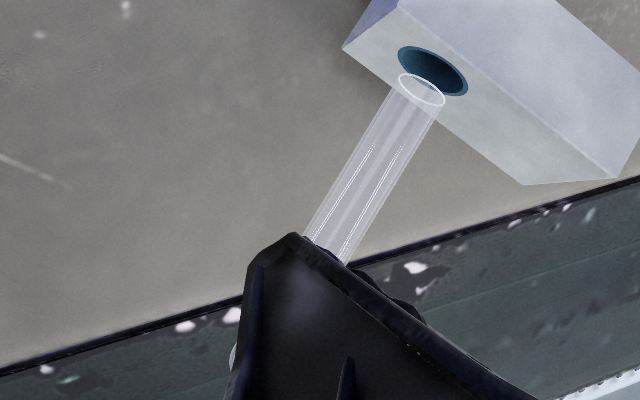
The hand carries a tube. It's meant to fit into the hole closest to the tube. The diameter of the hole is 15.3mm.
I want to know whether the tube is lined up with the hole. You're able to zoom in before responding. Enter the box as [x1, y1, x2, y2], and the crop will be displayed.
[220, 10, 520, 310]
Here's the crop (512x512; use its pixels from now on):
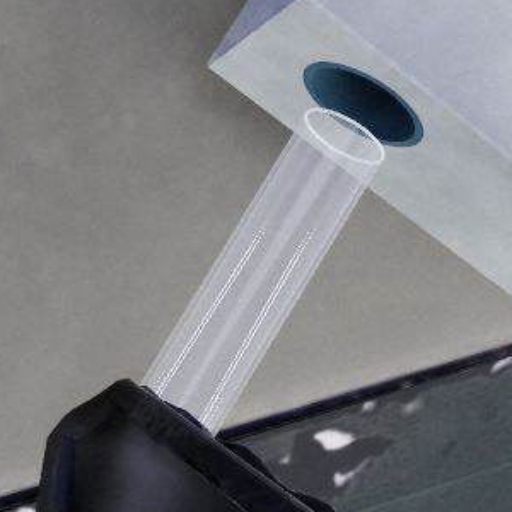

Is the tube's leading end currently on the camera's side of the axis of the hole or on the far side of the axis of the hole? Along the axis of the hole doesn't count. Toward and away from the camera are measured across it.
Far side

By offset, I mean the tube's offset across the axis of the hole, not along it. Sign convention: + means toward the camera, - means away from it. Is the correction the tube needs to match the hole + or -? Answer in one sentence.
The correction is +.

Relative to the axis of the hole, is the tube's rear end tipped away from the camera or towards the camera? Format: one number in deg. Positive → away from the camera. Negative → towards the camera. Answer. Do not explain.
1
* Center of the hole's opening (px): (362, 105)
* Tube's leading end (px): (344, 135)
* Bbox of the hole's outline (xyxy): [311, 67, 415, 141]
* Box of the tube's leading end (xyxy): [305, 107, 385, 162]
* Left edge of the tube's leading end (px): (305, 112)
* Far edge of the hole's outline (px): (349, 125)
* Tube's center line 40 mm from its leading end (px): (189, 389)
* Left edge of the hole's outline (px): (311, 75)
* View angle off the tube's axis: 69°
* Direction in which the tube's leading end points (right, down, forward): [0.52, -0.84, 0.16]
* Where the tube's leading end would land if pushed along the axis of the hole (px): (355, 118)
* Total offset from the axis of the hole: 5 mm
